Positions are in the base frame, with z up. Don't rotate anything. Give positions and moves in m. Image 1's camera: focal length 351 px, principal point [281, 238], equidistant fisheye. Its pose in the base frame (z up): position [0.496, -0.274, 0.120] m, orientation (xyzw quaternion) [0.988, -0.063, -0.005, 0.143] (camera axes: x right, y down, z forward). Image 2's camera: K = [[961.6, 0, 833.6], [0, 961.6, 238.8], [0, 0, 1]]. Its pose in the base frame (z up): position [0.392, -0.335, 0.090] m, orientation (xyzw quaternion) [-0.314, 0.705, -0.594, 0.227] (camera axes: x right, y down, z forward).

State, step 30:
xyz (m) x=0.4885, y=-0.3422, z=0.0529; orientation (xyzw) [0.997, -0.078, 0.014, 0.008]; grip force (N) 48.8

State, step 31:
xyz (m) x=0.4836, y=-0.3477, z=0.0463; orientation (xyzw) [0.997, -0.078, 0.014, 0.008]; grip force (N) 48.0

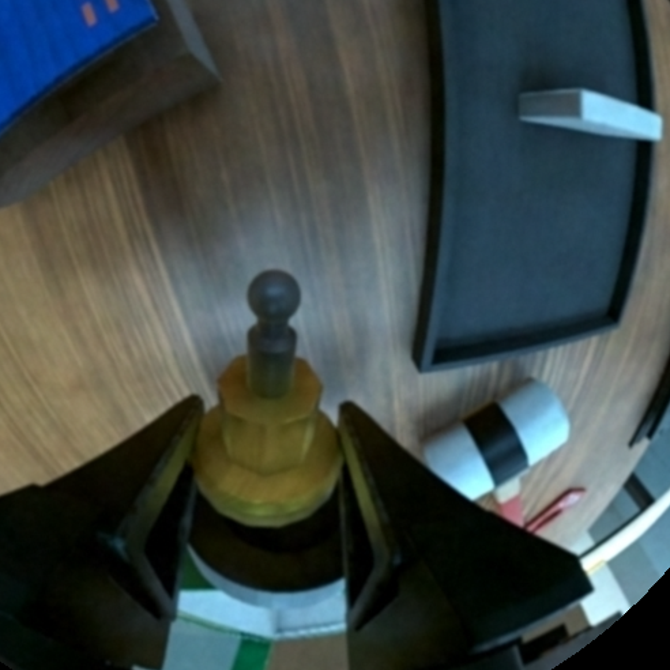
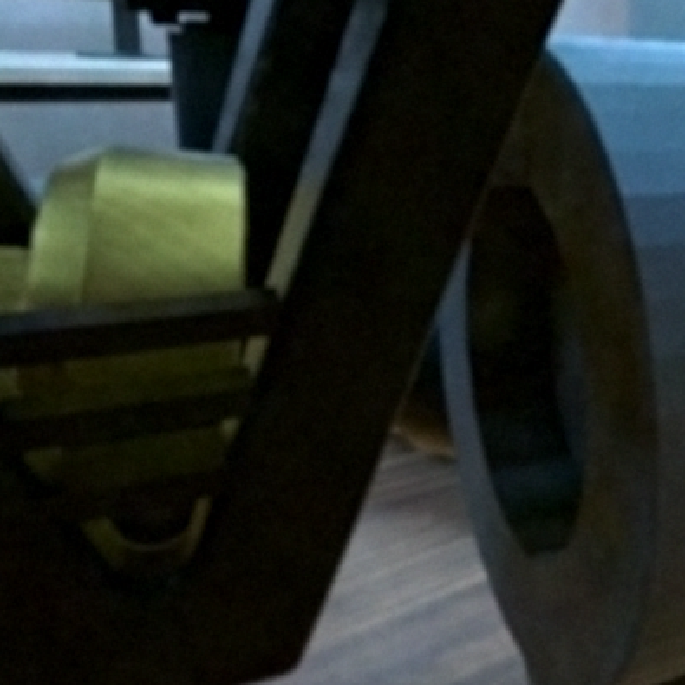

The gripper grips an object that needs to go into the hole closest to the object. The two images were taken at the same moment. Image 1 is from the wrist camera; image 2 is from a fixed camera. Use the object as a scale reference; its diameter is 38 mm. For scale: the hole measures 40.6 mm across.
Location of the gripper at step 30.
x=0.4885, y=-0.3422, z=0.0529

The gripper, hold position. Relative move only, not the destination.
x=0.0000, y=0.0000, z=0.0000

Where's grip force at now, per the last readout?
48.0 N
